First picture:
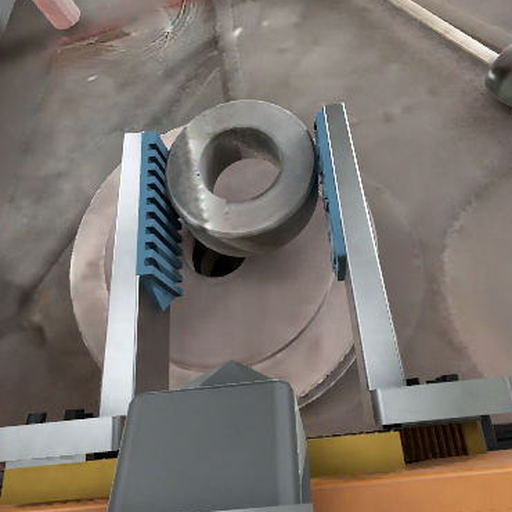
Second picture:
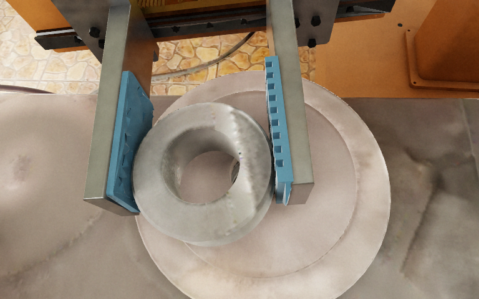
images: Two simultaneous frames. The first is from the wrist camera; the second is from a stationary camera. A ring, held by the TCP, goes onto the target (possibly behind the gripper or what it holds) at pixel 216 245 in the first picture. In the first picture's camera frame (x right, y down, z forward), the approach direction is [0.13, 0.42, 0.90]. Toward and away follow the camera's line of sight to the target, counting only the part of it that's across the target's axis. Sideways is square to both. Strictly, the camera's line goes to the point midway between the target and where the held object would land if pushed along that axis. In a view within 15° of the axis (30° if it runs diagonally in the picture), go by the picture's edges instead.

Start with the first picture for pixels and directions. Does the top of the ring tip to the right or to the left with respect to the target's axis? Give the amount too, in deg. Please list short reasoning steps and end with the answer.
Bottom at [249, 190]
10 mm back along its center line: [243, 175]
If it were straight, that would be at [243, 176]
The difference has a component of 0.7 px to the right
At about 3.45 px/mm, that's 0.7 / 3.45 = 0.2 mm
Its top leans asin(0.2 / 10) = 1° that way, so its bottom points to the left
Answer: 1° right

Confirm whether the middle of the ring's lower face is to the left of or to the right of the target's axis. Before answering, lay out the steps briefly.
Bottom at [249, 190], target at [216, 245]
Gap along the axis ≈ 19.0 mm
Pushed straight on, it lands at [259, 214]
Its miss has a component of 52.6 px to the right
Scale that way ≈ 2.95 px/mm
Offset = 52.6 / 2.95 = 17.8 mm
Answer: Right

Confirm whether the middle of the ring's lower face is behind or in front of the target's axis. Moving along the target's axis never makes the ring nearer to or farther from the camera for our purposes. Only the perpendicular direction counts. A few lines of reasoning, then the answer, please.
The first picture: bottom at [249, 190], target at [216, 245]
The second picture: bottom at [212, 181], target at [257, 171]
Let g be the gap along the axis, d the offset away from the first picture's camera, and s the offset to the right in the first picture
s ≈ 17.8 mm
In the first picture it looks 7.3 mm out along the axis: 0.41 g + 0.91 d - 0.12 s = 7.3
In the second picture it looks -2.3 mm out along the axis: 0.32 g - 0.87 d - 0.37 s = -2.3
Solving: g = 18.7 mm, d = 1.9 mm
Answer: Behind
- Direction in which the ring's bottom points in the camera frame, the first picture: [0.11, 0.43, 0.90]
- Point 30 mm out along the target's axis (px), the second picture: [254, 141]
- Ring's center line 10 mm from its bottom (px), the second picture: [206, 172]
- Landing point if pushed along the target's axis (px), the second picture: [220, 195]

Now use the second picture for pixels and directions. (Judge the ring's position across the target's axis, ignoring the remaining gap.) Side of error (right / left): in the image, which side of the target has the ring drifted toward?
Left

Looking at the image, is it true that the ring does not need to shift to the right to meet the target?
No
